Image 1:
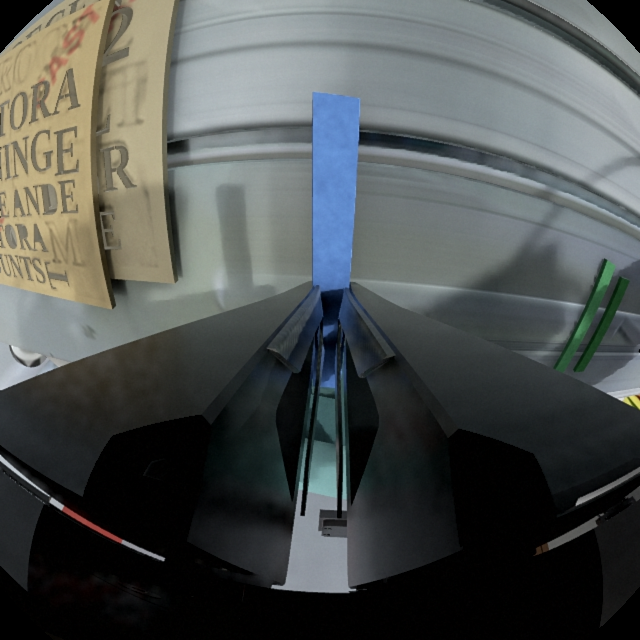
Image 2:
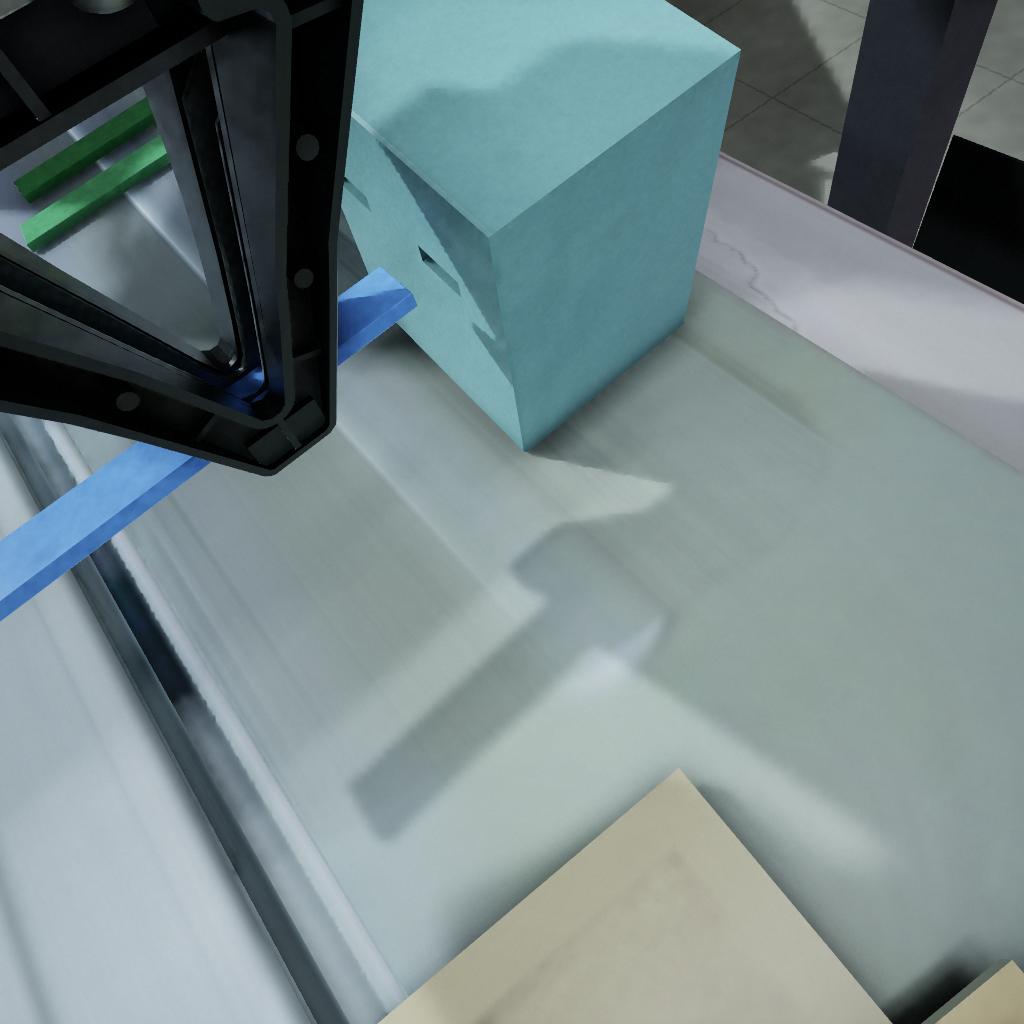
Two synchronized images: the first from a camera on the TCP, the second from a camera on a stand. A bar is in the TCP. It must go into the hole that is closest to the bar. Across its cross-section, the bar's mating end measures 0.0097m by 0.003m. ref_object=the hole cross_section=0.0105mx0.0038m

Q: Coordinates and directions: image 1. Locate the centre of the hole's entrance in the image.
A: [324, 393]

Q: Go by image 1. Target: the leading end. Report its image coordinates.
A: [326, 384]

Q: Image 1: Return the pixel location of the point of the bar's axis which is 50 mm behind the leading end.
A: [333, 245]

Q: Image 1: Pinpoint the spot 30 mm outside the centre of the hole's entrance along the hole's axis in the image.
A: [329, 327]

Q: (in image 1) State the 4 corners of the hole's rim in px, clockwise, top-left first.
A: [312, 386], [339, 392], [337, 399], [309, 394]

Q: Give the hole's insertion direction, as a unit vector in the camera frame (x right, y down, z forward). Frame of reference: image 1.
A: [-0.03, 0.83, 0.56]

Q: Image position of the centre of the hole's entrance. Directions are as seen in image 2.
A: [439, 271]

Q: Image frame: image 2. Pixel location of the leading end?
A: [399, 285]

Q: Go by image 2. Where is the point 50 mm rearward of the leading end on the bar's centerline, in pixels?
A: [132, 480]

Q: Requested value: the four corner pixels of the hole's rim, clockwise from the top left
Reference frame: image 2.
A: [417, 245], [458, 282], [461, 298], [422, 260]

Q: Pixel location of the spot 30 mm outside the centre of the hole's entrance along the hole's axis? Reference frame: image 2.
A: [291, 381]

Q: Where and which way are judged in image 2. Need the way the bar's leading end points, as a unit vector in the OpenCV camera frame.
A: [0.75, -0.63, 0.19]

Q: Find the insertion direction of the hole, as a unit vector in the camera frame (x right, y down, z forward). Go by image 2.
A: [0.76, -0.63, 0.17]

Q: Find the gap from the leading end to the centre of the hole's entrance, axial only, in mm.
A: 7.2 mm

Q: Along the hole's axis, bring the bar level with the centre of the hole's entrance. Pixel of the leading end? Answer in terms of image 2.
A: [434, 259]

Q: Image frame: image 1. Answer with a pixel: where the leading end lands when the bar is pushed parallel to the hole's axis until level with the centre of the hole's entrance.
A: [325, 397]

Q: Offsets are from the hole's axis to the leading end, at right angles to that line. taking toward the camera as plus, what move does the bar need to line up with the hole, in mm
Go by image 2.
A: -1.2 mm

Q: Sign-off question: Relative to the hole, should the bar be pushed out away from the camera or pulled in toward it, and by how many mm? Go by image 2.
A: Out away from the camera, 1.2 mm

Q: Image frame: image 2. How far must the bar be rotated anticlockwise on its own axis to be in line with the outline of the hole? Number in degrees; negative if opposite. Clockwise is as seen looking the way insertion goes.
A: -11

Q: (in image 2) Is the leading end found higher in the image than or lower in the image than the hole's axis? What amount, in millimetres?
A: Higher, 2.0 mm

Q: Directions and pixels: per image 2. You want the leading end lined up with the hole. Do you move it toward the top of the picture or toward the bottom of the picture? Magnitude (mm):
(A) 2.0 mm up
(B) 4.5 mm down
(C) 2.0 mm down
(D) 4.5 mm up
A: C

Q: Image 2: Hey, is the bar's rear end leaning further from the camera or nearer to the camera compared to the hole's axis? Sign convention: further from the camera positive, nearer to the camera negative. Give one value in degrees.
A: -1
